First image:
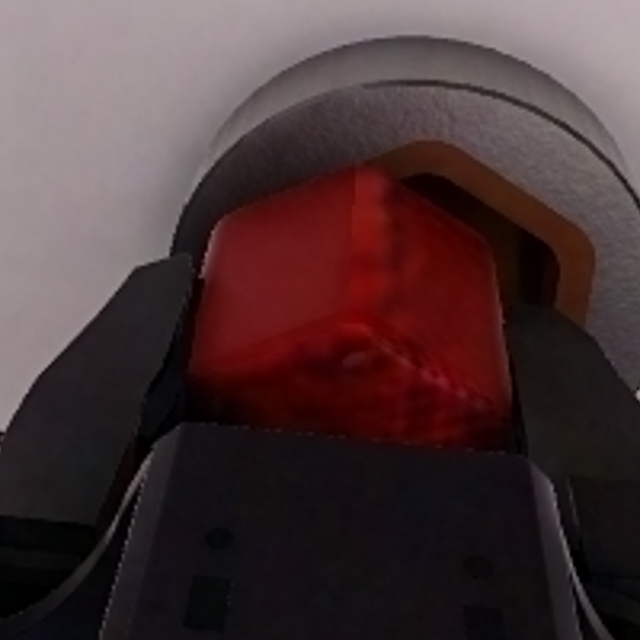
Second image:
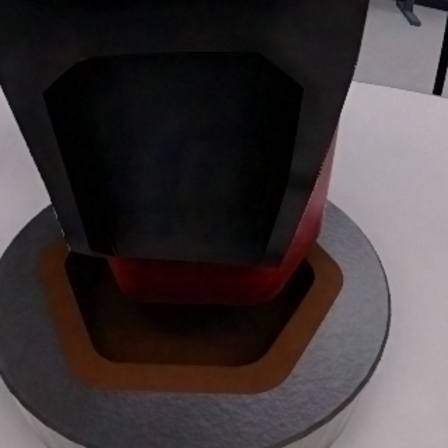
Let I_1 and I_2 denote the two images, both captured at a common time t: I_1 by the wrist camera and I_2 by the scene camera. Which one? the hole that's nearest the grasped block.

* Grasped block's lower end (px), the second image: (202, 228)
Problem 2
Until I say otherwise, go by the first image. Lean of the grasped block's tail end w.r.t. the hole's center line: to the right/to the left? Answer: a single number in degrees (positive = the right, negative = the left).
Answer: 0
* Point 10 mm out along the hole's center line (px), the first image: (410, 350)
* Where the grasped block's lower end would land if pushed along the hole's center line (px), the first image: (347, 290)
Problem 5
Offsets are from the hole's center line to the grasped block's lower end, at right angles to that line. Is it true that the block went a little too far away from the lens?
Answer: No
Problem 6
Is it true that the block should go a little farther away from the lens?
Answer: Yes
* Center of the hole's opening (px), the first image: (409, 311)
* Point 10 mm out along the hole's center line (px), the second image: (183, 222)
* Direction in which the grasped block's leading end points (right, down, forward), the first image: [0.10, -0.40, 0.91]
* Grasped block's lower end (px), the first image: (347, 294)
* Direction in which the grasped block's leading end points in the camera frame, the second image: [0.09, 0.63, 0.77]
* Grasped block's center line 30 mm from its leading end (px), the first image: (338, 424)
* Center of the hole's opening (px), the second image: (185, 267)
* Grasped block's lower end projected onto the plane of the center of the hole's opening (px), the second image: (202, 233)
